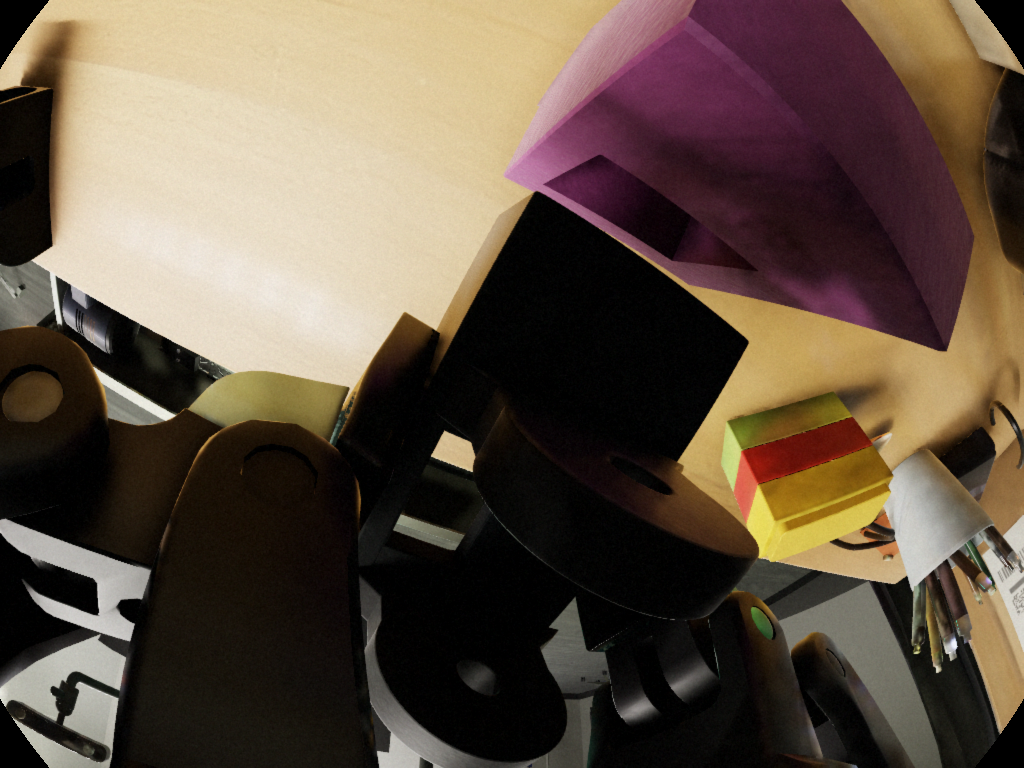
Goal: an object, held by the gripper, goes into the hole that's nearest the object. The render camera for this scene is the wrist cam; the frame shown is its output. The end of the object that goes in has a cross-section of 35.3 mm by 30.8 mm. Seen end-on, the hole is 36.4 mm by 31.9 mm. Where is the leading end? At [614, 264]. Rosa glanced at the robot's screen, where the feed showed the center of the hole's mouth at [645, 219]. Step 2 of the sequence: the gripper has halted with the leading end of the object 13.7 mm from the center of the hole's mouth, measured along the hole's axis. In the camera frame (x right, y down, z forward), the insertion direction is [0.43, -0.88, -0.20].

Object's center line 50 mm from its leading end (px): [463, 526]
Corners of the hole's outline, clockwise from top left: [542, 184], [600, 154], [760, 271], [670, 260]
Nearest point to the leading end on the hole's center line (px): [616, 280]
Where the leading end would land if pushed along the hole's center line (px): [650, 188]

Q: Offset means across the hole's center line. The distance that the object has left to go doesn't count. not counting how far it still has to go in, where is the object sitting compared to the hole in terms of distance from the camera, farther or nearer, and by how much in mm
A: nearer, 17.2 mm

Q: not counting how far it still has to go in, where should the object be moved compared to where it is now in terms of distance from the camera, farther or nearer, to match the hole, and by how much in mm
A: farther, 17.2 mm

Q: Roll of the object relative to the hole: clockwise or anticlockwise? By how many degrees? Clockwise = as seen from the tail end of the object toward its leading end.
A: Anticlockwise, 2°

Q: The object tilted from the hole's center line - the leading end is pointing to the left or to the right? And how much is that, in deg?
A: Right, 3°

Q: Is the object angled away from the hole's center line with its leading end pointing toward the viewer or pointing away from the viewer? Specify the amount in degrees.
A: Away, 1°

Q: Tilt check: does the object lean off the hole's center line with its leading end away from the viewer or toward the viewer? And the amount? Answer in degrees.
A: Away, 1°
